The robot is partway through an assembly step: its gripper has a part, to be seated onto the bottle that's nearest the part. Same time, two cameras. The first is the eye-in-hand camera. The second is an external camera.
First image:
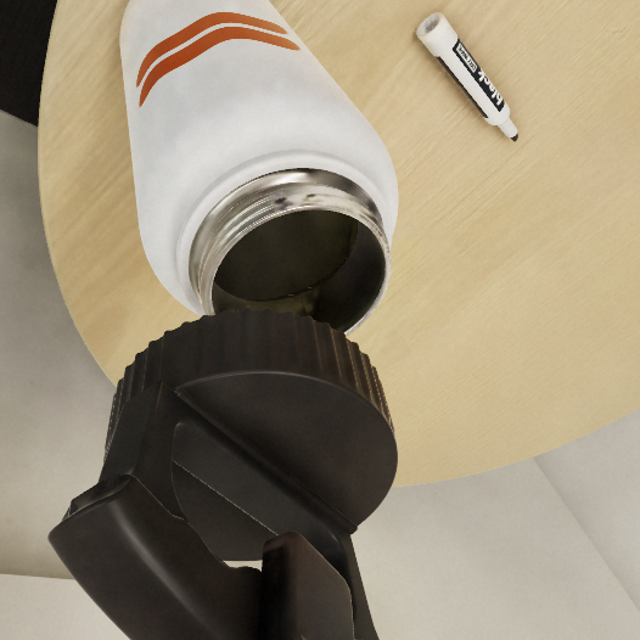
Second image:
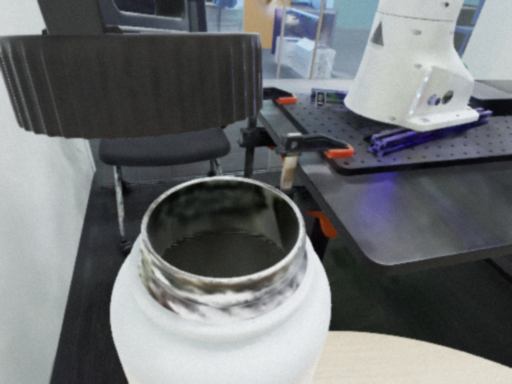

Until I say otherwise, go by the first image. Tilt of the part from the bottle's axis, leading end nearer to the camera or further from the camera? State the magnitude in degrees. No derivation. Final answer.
6.0° further

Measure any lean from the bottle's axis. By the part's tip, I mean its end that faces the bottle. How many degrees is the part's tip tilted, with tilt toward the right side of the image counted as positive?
7.6°

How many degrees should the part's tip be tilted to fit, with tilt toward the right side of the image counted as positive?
-7.6°

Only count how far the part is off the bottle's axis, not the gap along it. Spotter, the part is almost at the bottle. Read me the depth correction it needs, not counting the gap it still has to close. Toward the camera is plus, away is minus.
+3.4 mm
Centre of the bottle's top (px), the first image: (300, 288)
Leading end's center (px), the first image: (249, 414)
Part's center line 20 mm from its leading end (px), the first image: (252, 478)
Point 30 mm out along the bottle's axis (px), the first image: (330, 358)
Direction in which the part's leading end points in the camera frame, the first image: [-0.07, -0.57, 0.82]
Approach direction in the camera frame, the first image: [-0.22, -0.62, 0.76]
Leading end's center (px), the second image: (151, 108)
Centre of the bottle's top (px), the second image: (225, 217)
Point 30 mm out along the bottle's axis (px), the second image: (225, 141)
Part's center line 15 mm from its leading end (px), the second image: (143, 55)
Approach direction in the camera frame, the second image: [-0.06, 0.82, 0.57]
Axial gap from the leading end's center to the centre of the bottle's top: 36.3 mm
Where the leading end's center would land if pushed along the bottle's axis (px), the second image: (163, 202)
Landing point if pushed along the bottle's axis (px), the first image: (226, 321)
